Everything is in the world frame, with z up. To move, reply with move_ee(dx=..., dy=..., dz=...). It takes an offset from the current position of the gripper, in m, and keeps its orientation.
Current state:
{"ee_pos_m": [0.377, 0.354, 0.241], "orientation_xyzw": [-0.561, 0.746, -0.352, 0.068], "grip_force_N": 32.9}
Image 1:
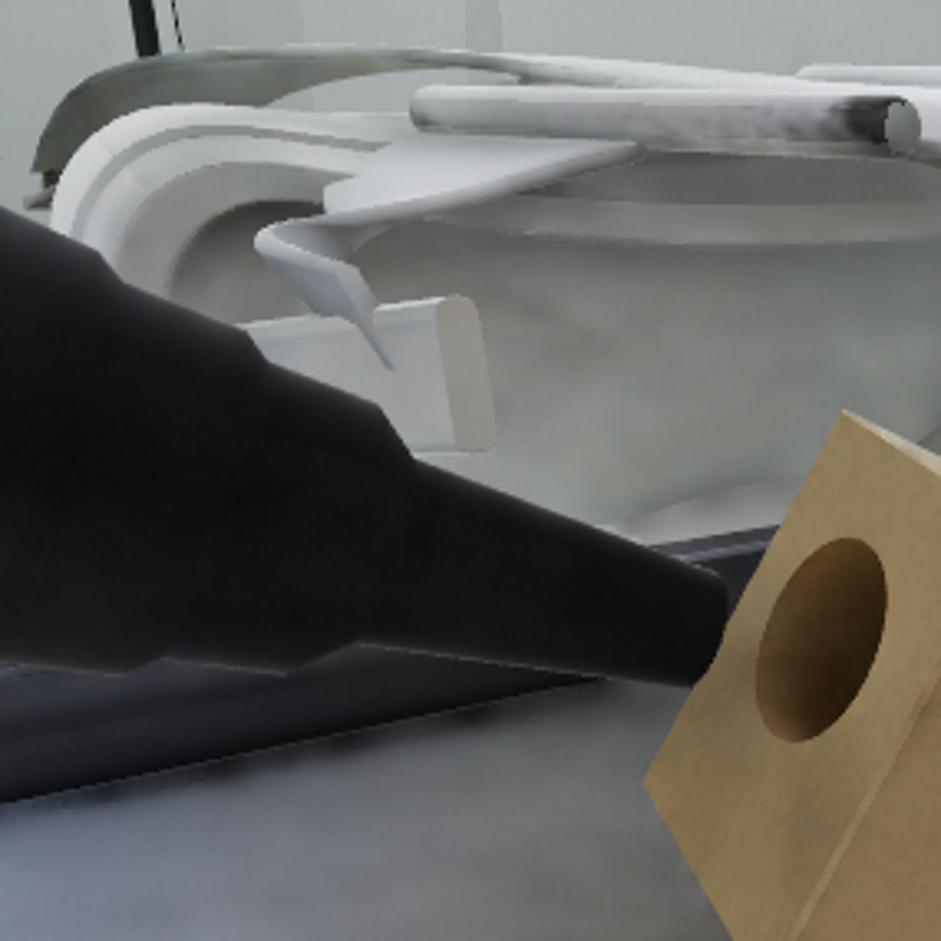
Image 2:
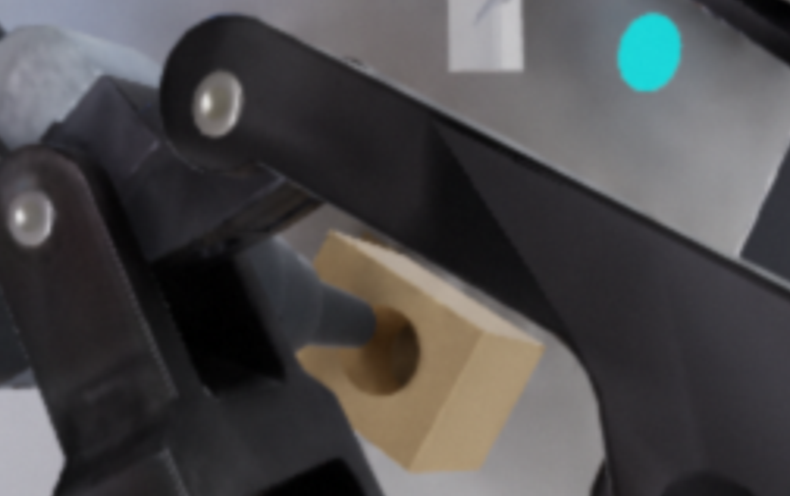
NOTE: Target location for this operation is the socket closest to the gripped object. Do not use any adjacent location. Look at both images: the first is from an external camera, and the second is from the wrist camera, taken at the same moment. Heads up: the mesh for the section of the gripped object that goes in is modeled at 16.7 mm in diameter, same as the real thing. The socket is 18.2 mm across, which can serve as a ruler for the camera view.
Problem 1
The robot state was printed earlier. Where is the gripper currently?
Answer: [0.377, 0.354, 0.241]
